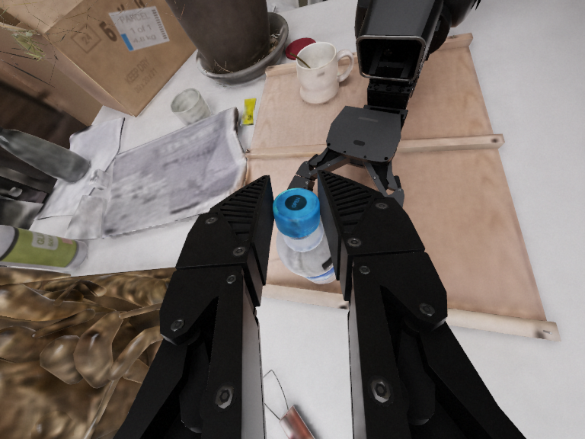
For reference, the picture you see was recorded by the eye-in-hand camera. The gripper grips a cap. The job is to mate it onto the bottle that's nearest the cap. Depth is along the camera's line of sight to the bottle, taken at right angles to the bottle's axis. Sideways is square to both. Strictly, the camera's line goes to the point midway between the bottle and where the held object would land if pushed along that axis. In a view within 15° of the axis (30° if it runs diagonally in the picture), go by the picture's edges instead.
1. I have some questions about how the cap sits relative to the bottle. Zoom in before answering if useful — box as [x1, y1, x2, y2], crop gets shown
[250, 170, 350, 270]
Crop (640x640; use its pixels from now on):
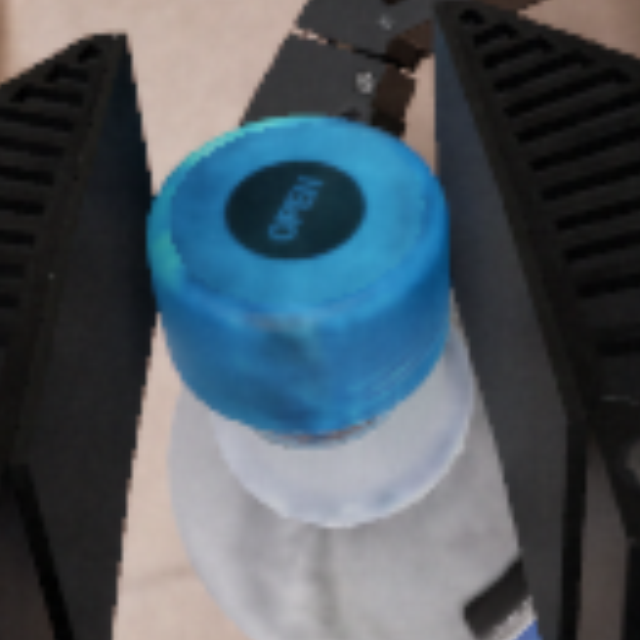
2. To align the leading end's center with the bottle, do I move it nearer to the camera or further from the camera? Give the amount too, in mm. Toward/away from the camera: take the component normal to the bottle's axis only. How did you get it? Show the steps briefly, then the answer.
Leading end at (306, 320), bottle at (316, 352)
Gap along the axis ≈ 8.4 mm
Pushed straight on, it lands at (320, 345)
Its miss has a component of 3.6 px further from the camera
Scale that way ≈ 8.06 px/mm
Offset = 3.6 / 8.06 = 0.4 mm
So: Nearer, 0.4 mm
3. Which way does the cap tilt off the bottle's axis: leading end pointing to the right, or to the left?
Left
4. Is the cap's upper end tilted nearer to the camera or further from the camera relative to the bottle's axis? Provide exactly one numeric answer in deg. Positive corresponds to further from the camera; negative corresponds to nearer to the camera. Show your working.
Leading end at (306, 320)
10 mm back along its center line: (300, 257)
If it were straight, that would be at (287, 285)
The difference has a component of 21.4 px further from the camera
At about 8.8 px/mm, that's 21.4 / 8.8 = 2.4 mm
Its upper end leans asin(2.4 / 10) = 14° that way, so its leading end points nearer to the camera
So: 14
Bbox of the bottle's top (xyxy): [211, 252, 424, 458]
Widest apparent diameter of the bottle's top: 216 px
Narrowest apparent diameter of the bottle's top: 199 px
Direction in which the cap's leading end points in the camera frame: [0.09, 0.65, 0.76]
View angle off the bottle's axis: 22°
